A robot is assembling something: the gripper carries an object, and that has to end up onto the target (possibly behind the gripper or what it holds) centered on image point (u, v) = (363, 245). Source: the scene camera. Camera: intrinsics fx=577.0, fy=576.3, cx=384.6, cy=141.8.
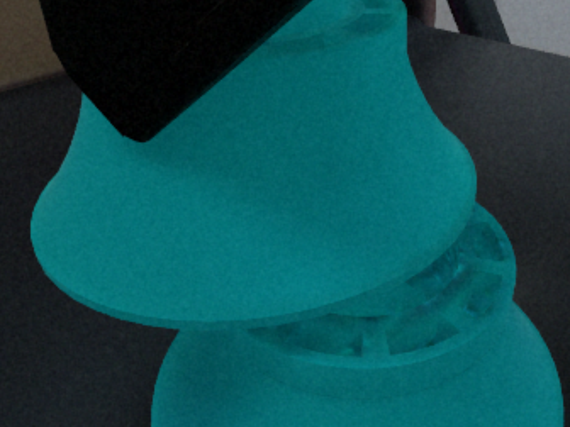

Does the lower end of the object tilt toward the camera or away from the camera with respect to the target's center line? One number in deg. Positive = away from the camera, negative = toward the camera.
-1
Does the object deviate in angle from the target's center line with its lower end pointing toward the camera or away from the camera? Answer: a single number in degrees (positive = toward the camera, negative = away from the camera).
+1
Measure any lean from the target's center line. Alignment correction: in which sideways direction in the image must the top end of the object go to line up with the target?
Right
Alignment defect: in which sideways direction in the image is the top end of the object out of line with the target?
Left
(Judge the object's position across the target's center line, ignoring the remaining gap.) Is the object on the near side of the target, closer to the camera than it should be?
No
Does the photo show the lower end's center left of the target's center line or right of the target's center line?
left
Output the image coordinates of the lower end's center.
(267, 176)
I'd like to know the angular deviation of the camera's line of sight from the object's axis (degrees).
60
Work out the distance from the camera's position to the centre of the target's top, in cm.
8.2 cm
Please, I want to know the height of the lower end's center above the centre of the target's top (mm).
4.2
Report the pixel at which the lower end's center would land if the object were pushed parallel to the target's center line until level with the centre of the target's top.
(269, 198)
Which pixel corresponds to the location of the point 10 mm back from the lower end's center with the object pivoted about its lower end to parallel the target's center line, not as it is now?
(263, 117)
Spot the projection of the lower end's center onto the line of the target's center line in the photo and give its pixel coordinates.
(364, 221)
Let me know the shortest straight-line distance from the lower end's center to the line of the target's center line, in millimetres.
18.5
